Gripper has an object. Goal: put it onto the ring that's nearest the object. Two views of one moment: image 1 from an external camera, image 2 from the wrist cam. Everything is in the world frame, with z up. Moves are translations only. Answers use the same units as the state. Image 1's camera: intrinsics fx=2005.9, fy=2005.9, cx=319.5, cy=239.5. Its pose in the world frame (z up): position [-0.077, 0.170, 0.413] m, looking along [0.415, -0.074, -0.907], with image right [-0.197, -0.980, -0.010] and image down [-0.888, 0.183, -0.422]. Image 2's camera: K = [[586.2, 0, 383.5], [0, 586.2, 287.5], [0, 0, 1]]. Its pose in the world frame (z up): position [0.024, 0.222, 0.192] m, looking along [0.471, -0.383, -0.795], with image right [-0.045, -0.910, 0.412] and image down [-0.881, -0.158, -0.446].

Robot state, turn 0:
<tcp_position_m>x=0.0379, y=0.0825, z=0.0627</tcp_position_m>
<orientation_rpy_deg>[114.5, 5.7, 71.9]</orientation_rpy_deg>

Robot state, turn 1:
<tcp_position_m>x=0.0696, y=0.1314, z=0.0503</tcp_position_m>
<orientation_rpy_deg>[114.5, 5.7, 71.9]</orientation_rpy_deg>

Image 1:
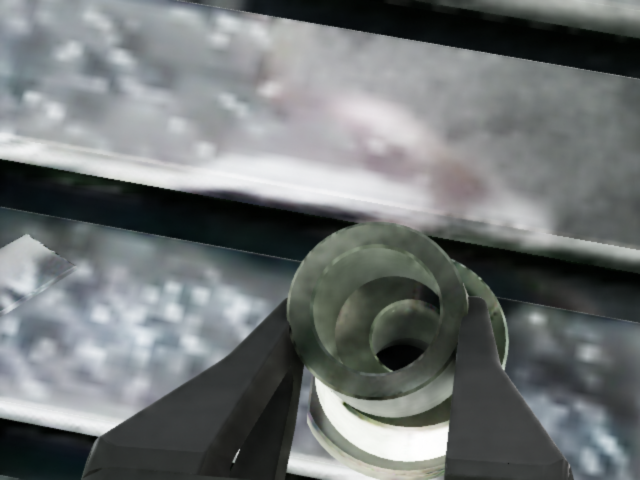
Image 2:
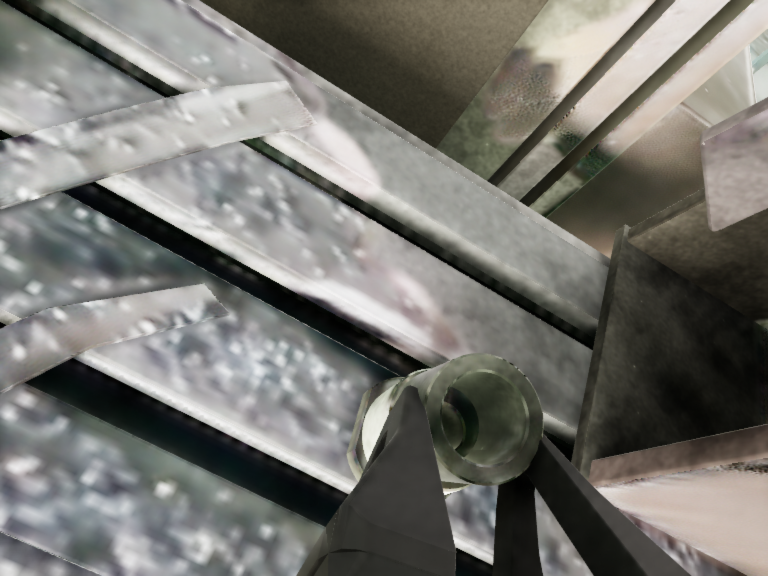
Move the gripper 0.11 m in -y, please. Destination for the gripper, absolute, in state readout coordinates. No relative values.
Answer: x=0.0696, y=0.0214, z=0.0503
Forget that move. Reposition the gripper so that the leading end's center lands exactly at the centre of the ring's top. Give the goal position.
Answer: x=0.0708, y=0.1273, z=0.0434
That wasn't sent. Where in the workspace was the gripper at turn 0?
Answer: x=0.0379, y=0.0825, z=0.0627
